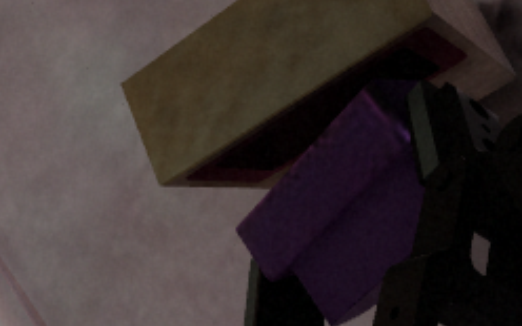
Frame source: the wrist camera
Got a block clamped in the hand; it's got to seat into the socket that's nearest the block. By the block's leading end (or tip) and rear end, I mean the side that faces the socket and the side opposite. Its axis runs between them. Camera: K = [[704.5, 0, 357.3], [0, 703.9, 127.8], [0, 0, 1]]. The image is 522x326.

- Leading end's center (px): [330, 155]
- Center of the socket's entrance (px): [330, 116]
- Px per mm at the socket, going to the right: 3.5
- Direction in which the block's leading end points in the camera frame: [-0.57, -0.75, 0.34]
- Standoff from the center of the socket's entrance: 11 mm
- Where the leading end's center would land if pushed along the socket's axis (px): [315, 123]

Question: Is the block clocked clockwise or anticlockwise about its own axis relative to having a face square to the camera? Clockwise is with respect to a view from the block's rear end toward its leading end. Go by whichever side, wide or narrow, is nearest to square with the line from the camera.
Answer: Anticlockwise

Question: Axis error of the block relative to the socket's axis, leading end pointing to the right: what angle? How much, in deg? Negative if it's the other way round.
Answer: -11

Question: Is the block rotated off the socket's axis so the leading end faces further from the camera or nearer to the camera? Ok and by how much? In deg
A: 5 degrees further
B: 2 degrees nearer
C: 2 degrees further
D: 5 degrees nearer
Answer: A

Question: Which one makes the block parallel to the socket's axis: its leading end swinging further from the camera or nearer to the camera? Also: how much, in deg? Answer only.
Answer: Nearer, 5 degrees

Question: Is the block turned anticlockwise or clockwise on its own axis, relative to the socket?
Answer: Anticlockwise

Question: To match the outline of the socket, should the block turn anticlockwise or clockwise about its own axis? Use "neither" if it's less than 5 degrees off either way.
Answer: Clockwise
